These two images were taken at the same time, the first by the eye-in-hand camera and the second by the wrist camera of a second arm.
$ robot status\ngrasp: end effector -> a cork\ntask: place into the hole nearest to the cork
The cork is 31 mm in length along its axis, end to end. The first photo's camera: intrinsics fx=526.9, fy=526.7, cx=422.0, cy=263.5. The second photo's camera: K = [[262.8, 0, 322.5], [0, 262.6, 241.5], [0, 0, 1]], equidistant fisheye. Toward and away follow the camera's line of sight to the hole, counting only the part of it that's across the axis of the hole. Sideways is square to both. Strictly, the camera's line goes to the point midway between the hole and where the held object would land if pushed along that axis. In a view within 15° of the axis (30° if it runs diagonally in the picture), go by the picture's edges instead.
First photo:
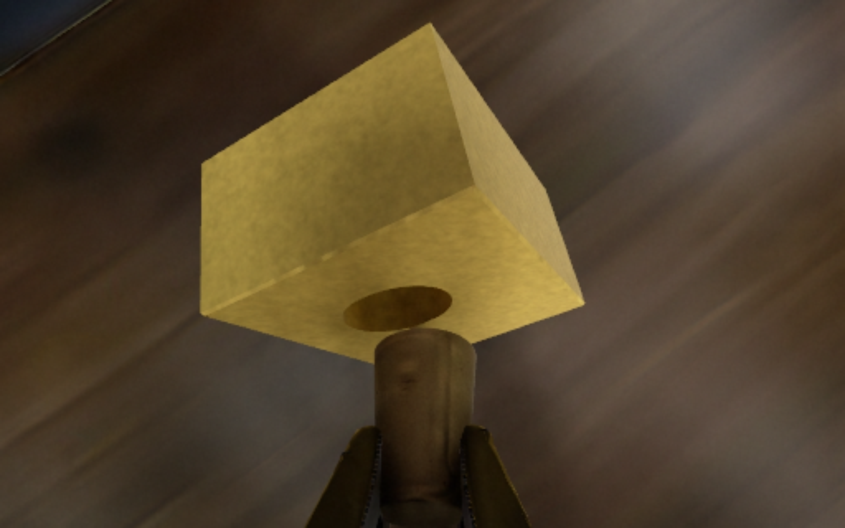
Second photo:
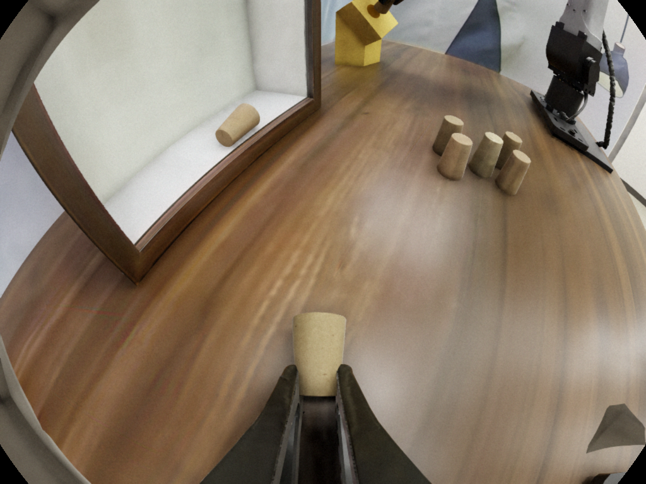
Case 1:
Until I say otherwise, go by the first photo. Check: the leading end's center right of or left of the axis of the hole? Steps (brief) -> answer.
Leading end at (425, 355), hole at (398, 310)
Gap along the axis ≈ 10.8 mm
Pushed straight in, it lands at (416, 307)
Its miss has a component of 18.3 px right
Scale that way ≈ 4.67 px/mm
Offset = 18.3 / 4.67 = 3.9 mm
=> right
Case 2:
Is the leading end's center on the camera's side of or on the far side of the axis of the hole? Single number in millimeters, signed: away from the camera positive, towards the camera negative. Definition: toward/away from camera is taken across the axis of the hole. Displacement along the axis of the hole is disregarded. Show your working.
The first photo: leading end at (425, 355), hole at (398, 310)
The second photo: leading end at (380, 8), hole at (373, 11)
Let g be the gap along the axis, d the offset away from the first photo's camera, and s the offset to the right in the first photo
s ≈ 3.9 mm
In the first photo it looks 10.1 mm out along the axis: 0.93 g + 0.37 d - 0.01 s = 10.1
In the second photo it looks 1.7 mm across the axis (down is positive): 0.93 d + 0.36 s = 1.7
Solving: g = 10.8 mm, d = 0.3 mm
=> 0.3
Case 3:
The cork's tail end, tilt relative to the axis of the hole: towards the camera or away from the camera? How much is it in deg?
15° towards
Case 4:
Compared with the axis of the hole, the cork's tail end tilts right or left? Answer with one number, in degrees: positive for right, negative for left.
-11
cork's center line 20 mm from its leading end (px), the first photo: (423, 451)
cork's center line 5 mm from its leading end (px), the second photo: (382, 6)
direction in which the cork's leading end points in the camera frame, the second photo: [-0.26, -0.13, 0.96]
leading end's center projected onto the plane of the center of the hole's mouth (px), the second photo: (375, 11)
